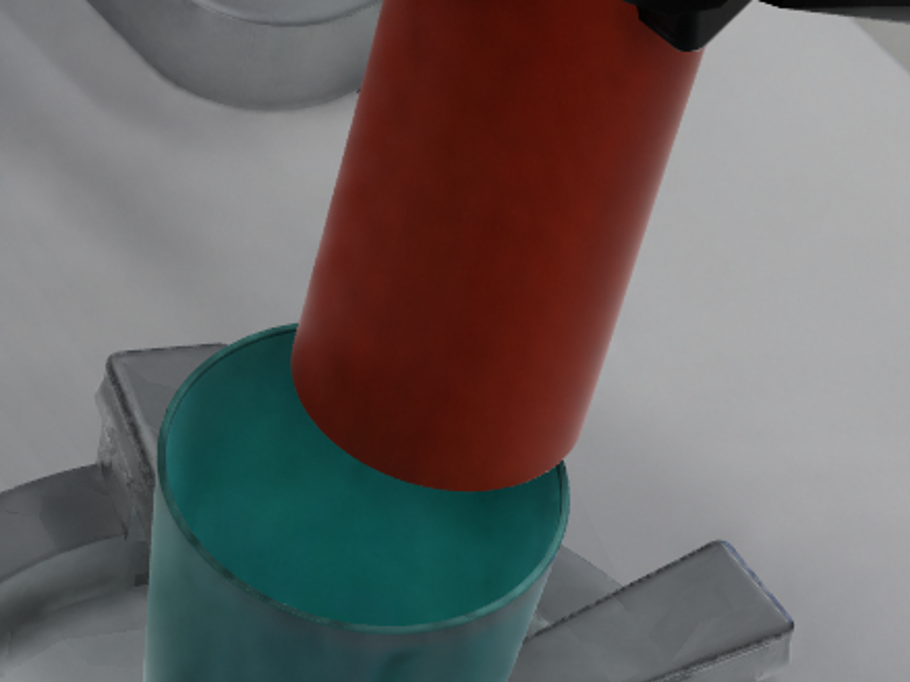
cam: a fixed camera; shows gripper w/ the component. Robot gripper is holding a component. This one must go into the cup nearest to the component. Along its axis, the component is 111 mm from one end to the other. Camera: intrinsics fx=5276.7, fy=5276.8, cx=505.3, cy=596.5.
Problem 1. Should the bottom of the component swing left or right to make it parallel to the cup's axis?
right

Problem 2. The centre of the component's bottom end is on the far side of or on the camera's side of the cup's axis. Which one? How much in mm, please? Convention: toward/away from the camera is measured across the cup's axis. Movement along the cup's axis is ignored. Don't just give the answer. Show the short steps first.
Bottom at (438, 385), cup at (365, 472)
Gap along the axis ≈ 5.1 mm
Pushed straight in, it lands at (431, 415)
Its miss has a component of 69.6 px away from the camera
Scale that way ≈ 6.34 px/mm
Offset = 69.6 / 6.34 = 11.0 mm
Answer: far side, 11.0 mm

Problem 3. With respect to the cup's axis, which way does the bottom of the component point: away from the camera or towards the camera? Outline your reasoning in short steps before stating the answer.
Bottom at (438, 385)
50 mm back along its center line: (532, 52)
If it were straight, that would be at (511, 69)
The difference has a component of 21.4 px away from the camera
At about 6.27 px/mm, that's 21.4 / 6.27 = 3.4 mm
Its tail end leans asin(3.4 / 50) = 4° that way, so its bottom points towards the camera
Answer: towards

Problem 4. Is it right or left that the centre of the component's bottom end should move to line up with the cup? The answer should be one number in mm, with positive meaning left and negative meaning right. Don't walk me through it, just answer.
6.0

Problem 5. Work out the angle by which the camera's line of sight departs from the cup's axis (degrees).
43°

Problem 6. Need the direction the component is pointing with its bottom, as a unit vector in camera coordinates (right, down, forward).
[-0.21, 0.69, 0.69]
